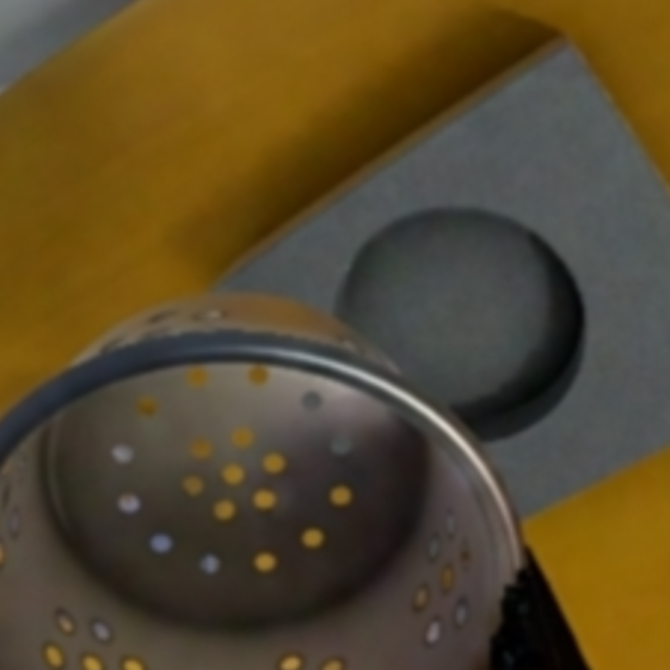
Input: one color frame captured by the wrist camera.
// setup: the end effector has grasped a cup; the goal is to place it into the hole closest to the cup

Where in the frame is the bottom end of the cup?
[233, 472]
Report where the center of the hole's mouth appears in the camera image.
[458, 330]
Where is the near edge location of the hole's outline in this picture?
[505, 216]
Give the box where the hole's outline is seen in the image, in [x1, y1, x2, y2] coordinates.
[333, 206, 586, 444]
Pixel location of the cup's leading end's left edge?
[43, 425]
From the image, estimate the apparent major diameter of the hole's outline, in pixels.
255
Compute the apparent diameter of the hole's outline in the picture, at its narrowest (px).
235
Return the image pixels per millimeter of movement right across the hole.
4.0
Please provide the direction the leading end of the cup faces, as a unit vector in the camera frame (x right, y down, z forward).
[0.00, -0.56, 0.83]
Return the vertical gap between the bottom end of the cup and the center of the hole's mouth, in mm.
108.6
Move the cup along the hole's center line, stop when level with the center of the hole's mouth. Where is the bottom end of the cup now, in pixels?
[356, 259]
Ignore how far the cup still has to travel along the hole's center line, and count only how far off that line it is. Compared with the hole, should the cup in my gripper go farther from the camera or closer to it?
It should go farther from the camera.
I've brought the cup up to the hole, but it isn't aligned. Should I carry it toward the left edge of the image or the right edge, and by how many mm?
The right edge, 29.7 mm
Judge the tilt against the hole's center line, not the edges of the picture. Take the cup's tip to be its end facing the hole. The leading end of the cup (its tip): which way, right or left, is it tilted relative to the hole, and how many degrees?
Left, 15°
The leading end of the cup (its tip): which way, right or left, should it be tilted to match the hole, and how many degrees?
Right, 15°
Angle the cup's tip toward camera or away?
toward
